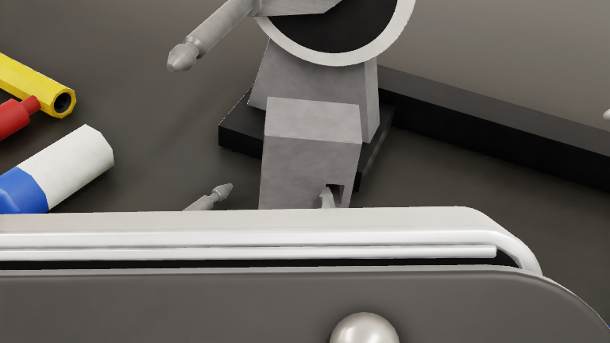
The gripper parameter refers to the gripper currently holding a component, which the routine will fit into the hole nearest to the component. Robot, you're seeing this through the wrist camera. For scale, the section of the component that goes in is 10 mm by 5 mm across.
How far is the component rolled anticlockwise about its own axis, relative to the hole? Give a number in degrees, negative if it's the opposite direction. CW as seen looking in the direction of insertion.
17

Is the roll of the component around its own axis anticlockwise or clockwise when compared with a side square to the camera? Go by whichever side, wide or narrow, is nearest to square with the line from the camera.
Anticlockwise

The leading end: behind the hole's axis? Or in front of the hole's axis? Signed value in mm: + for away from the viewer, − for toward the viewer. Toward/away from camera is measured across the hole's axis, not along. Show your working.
Leading end at (327, 192), hole at (333, 195)
Gap along the axis ≈ 0.6 mm
Pushed straight in, it lands at (327, 191)
Its miss has a component of 4.1 px toward the viewer
Scale that way ≈ 1.84 px/mm
Offset = 4.1 / 1.84 = 2.2 mm
=> -2.2

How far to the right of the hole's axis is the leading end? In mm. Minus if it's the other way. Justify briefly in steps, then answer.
Leading end at (327, 192), hole at (333, 195)
Gap along the axis ≈ 0.6 mm
Pushed straight in, it lands at (327, 191)
Its miss has a component of 5.4 px to the left
Scale that way ≈ 2.54 px/mm
Offset = 5.4 / 2.54 = 2.1 mm
=> -2.1

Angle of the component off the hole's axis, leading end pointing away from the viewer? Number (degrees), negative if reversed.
1

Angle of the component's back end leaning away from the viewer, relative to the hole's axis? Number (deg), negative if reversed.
-1
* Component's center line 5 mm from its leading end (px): (327, 201)
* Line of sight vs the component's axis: 42°
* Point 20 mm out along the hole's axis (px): (334, 233)
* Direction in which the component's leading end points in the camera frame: [0.02, -0.65, 0.76]
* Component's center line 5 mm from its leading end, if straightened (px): (328, 201)
